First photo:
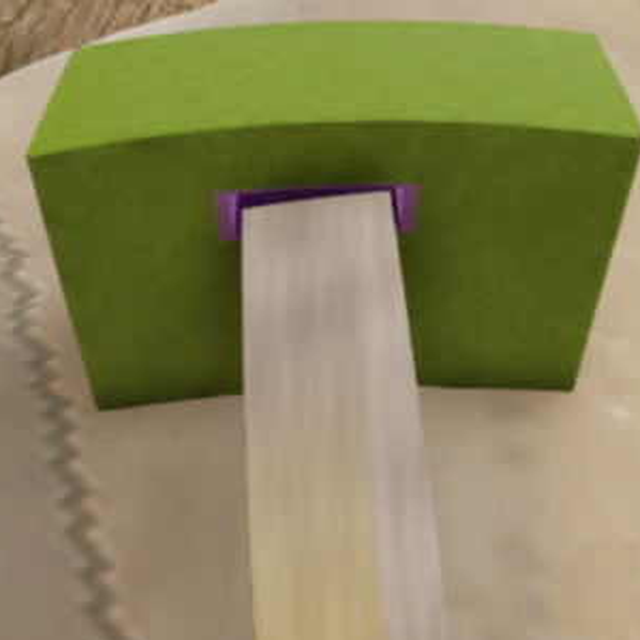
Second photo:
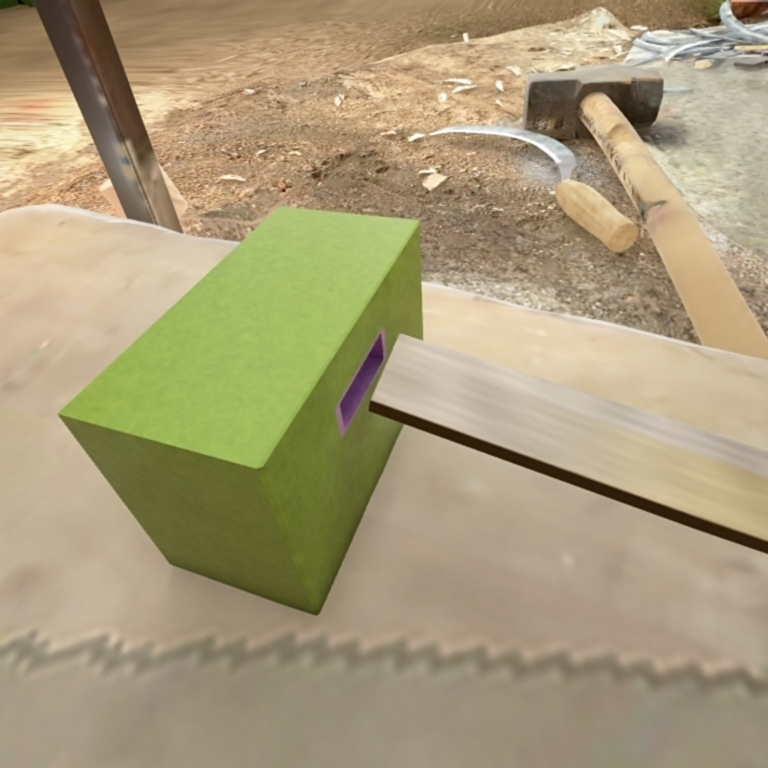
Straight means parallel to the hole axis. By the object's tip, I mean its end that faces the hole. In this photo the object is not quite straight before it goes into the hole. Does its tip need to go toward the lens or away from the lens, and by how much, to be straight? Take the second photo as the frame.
Away from the lens, 11°
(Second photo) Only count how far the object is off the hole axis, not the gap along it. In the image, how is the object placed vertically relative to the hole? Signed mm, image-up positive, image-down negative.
+2.9 mm
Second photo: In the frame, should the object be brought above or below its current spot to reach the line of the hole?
Below
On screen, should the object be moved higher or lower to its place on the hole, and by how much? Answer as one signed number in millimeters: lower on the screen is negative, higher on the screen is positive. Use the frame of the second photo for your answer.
-2.9 mm
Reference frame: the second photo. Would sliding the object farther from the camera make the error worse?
No
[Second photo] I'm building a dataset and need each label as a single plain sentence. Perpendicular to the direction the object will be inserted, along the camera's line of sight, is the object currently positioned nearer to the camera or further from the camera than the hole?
It is positioned nearer to the camera.
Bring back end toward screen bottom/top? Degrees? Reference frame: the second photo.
Toward screen top, 8°
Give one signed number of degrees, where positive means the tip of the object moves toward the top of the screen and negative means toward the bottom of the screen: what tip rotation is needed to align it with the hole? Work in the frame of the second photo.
-8
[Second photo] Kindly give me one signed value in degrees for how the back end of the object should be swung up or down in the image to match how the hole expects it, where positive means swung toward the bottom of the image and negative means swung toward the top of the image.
-8°
